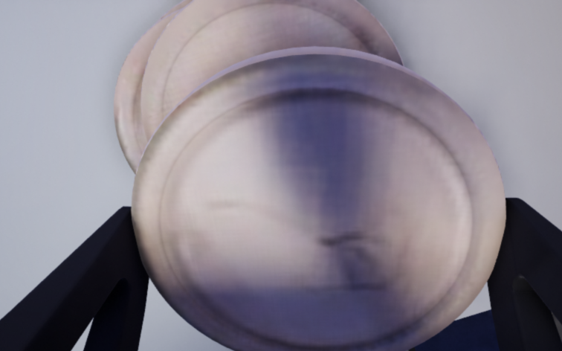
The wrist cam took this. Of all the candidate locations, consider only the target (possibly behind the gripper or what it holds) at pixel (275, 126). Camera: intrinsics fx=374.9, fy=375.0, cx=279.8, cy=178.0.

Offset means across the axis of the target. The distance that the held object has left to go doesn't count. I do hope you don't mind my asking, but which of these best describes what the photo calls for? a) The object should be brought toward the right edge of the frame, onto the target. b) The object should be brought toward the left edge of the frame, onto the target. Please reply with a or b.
b

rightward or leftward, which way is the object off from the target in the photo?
rightward

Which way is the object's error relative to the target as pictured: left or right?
Right

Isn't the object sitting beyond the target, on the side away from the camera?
Yes

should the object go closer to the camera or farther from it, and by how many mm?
closer to the camera, 12 mm

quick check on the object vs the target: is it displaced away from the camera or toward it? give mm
away from the camera, 12 mm

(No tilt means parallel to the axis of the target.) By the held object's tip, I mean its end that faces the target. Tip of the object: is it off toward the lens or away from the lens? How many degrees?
Away from the lens, 4°

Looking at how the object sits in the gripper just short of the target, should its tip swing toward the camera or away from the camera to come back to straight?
Its tip should swing 4° toward the camera.

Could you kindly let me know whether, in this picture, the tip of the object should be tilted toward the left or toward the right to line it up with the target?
The tip should be tilted toward the left.

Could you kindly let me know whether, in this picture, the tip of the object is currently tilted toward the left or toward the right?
The tip is tilted toward the right.
